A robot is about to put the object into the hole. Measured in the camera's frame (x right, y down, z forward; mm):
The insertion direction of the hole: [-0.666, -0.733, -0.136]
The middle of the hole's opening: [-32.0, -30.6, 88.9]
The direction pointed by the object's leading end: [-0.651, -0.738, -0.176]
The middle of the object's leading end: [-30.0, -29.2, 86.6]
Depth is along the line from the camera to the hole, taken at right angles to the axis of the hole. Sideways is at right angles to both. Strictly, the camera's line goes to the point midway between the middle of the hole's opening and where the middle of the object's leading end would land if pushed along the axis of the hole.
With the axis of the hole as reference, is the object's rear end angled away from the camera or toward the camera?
away
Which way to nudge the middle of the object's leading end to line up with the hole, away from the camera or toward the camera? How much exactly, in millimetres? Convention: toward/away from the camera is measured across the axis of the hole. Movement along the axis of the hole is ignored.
away, 3 mm
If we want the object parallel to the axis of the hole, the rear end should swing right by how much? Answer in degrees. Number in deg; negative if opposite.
0.8
